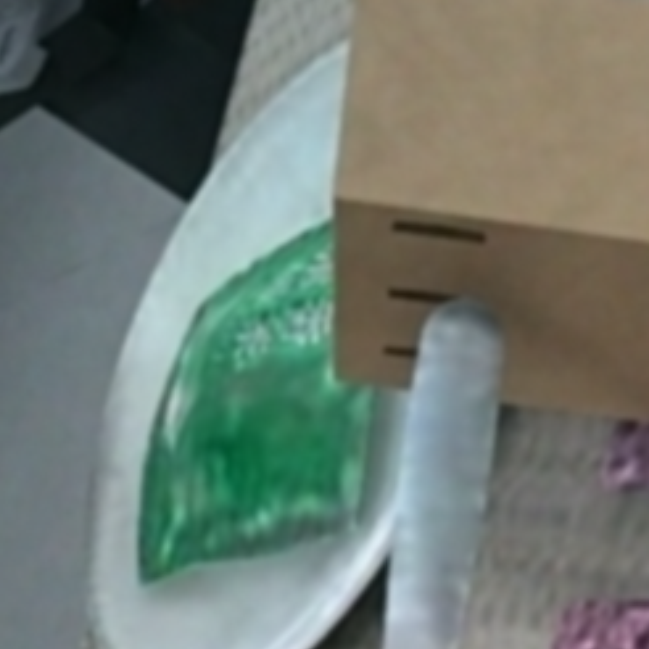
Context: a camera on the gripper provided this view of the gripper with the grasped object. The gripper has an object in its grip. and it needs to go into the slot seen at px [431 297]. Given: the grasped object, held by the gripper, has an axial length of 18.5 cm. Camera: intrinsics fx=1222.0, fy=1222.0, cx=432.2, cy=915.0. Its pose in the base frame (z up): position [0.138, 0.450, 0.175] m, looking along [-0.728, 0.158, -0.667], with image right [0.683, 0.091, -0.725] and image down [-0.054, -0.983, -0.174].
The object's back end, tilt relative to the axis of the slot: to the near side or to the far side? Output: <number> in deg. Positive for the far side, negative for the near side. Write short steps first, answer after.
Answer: If it were straight, the object would be seen about 54° from end-on
It's seen about 44° from end-on
Its back end leans 54 - 44 = 10° to the near side, so its leading end points to the far side
So: -10
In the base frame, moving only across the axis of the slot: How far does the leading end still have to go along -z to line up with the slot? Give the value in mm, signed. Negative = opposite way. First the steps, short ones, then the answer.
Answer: Move right ≈ -5.9 mm, along [0.65, 0.00, -0.76]
Move to the far side ≈ 8.1 mm, along [-0.76, 0.00, -0.65]
z: -5.9 × -0.76 + 8.1 × -0.65 = -0.8 mm
So: 0.8
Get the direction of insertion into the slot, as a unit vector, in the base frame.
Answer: [0.00, 1.00, 0.00]
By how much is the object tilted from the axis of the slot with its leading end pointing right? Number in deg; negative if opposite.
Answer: 2
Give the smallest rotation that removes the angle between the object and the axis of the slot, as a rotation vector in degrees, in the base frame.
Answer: [8, 0, -6]
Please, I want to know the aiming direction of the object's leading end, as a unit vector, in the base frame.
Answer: [-0.11, 0.98, -0.14]
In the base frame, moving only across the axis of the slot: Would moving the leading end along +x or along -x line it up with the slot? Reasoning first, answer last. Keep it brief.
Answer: Move right ≈ -5.9 mm, along [0.65, 0.00, -0.76]
Move to the far side ≈ 8.1 mm, along [-0.76, 0.00, -0.65]
x: -5.9 × 0.65 + 8.1 × -0.76 = -10.0 mm
So: -x
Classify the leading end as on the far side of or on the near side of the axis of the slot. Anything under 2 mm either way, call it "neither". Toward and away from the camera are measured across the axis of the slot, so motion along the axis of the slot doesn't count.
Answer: near side
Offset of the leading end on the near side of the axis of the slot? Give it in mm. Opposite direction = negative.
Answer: 8.1
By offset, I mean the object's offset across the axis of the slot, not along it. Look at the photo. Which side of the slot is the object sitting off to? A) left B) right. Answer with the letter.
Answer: B
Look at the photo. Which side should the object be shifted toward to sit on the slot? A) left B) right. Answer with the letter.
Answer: A
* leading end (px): [468, 301]
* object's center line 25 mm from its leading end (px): [450, 433]
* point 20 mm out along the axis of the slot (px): [419, 412]
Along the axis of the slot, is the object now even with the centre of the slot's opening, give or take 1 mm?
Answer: no
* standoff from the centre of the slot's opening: 5.7 mm
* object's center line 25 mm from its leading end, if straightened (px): [454, 452]
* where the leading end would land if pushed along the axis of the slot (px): [471, 267]
